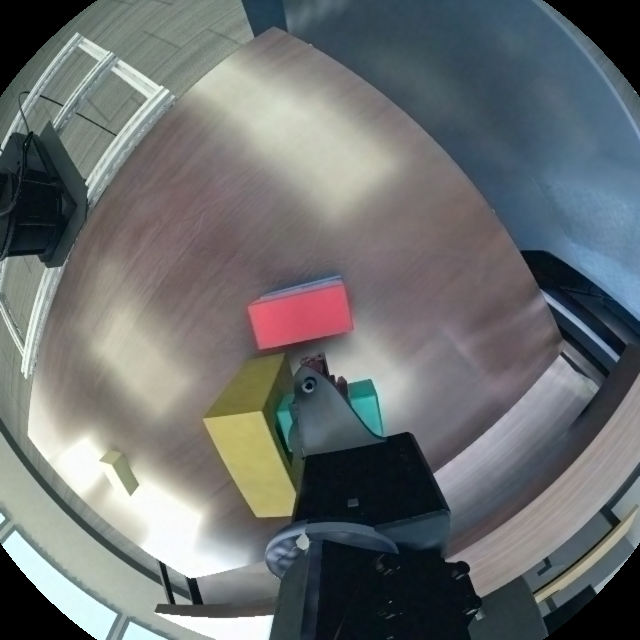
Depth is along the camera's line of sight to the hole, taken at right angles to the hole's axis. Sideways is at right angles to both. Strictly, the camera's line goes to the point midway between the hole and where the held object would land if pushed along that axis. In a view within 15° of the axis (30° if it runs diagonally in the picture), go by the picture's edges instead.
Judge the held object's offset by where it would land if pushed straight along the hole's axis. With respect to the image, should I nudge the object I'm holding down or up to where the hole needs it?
down
